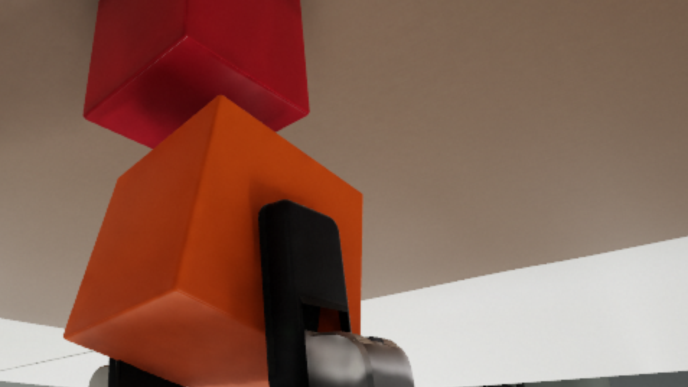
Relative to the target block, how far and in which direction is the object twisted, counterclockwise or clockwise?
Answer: It's twisted 6° counterclockwise.
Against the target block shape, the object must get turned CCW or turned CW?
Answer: CW
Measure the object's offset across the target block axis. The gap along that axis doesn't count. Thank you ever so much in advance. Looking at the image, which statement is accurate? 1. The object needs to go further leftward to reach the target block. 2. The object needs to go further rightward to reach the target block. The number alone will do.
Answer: 1
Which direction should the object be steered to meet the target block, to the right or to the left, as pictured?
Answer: It should be steered to the left.
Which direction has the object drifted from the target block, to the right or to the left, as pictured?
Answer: It has drifted to the right.
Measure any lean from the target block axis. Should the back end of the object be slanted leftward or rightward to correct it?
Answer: It should be slanted rightward.
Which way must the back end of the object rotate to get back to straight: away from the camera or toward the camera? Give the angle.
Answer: Away from the camera, 9°
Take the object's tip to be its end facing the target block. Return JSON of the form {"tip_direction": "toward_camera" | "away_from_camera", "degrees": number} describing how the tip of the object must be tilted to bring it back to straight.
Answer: {"tip_direction": "toward_camera", "degrees": 9}
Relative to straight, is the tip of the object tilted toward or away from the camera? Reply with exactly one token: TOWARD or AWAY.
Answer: AWAY
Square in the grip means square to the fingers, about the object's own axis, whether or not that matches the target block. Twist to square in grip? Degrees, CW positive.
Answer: +8°
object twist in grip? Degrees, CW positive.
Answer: -8°
